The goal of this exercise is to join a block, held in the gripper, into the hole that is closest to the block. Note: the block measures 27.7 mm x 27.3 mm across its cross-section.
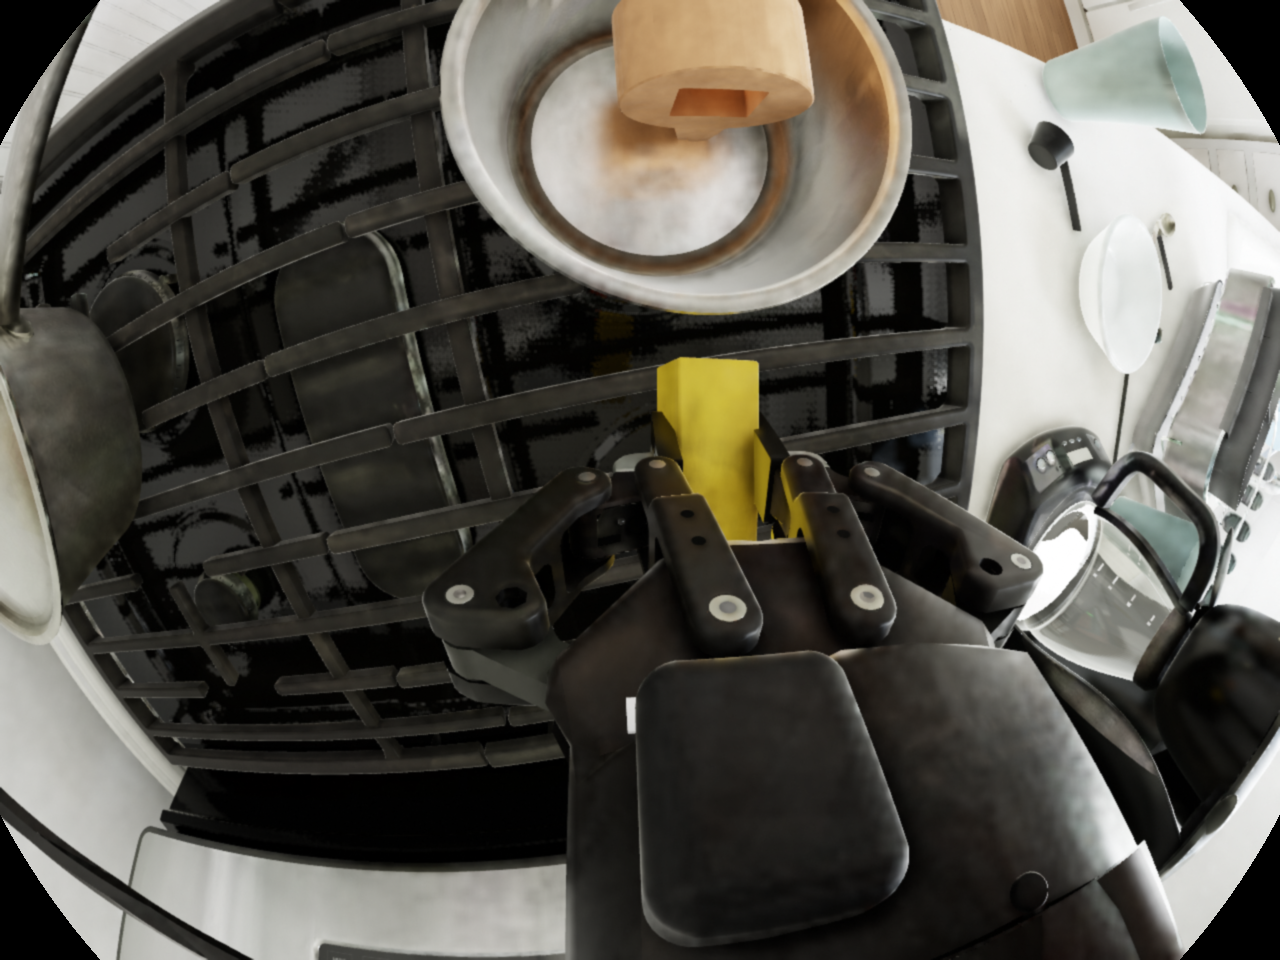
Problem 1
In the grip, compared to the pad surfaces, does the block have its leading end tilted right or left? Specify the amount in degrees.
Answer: Right, 1°

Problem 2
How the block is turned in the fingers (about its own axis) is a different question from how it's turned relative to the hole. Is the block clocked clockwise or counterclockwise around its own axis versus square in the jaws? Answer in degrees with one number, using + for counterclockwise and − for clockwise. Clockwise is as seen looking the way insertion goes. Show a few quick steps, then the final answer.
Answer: Across its leading end, its midline runs from (666, 362) to (742, 365)
Square in the fingers, that would run from (665, 363) to (744, 364)
So it's rolled about 10° clockwise
So: -10

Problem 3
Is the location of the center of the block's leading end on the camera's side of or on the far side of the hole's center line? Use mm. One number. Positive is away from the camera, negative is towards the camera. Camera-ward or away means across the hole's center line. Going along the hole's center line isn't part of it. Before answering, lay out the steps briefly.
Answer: Leading end at (705, 363), hole at (716, 103)
Gap along the axis ≈ 93.7 mm
Pushed straight in, it lands at (688, 92)
Its miss has a component of 12.3 px towards the camera
Scale that way ≈ 0.95 px/mm
Offset = 12.3 / 0.95 = 12.9 mm
So: -12.9

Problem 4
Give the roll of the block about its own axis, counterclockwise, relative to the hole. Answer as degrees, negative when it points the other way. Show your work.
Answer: Across its leading end, its midline runs from (666, 362) to (742, 365)
Matched to the hole, that would run from (665, 363) to (744, 364)
So it's rolled about 10° clockwise
So: -10

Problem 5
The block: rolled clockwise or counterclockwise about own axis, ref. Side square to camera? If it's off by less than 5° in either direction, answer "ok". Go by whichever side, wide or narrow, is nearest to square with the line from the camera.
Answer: Clockwise

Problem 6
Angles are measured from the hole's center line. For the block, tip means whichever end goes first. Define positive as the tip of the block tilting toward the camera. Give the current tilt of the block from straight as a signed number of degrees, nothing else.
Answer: -17

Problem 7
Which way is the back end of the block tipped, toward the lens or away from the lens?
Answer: Toward the lens

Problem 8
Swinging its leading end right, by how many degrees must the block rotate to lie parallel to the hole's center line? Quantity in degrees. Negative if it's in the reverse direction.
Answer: -1

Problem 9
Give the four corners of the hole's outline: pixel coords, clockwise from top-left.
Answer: (679, 88), (770, 92), (747, 117), (669, 116)

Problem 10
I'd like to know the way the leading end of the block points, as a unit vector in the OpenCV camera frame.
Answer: [-0.01, -0.99, -0.11]

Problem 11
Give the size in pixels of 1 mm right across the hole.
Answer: 2.9

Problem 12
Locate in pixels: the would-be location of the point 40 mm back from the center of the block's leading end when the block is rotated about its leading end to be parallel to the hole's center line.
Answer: (708, 473)
